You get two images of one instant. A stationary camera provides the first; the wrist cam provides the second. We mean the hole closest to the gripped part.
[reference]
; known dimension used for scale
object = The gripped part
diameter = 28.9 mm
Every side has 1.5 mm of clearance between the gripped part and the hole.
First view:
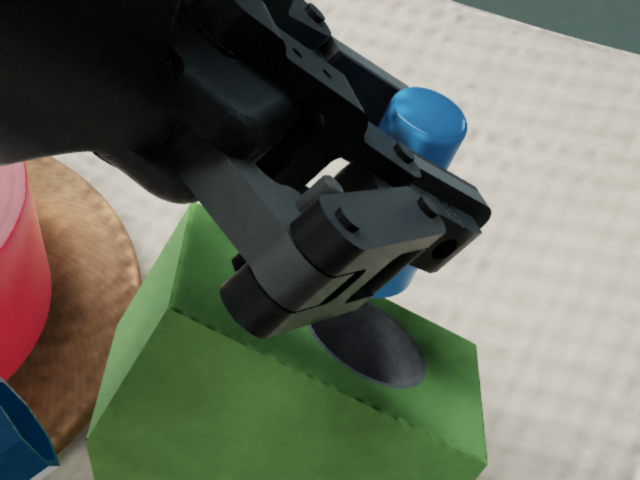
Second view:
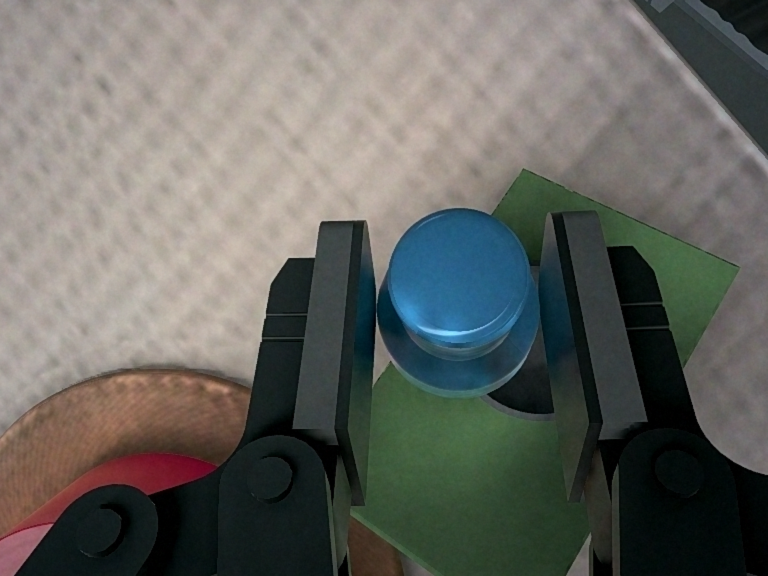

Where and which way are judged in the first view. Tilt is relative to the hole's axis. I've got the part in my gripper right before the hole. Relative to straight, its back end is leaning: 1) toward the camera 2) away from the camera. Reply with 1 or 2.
1
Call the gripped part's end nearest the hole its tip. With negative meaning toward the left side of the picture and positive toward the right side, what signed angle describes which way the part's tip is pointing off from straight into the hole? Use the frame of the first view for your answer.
+5°
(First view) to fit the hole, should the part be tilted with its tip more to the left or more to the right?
left
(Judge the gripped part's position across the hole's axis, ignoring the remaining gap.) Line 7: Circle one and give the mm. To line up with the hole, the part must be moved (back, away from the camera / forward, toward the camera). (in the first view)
Forward, toward the camera, 8.8 mm
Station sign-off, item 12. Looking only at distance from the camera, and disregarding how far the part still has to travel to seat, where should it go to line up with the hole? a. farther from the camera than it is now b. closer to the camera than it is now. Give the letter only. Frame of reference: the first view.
b
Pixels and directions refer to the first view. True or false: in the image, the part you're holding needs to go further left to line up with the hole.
False
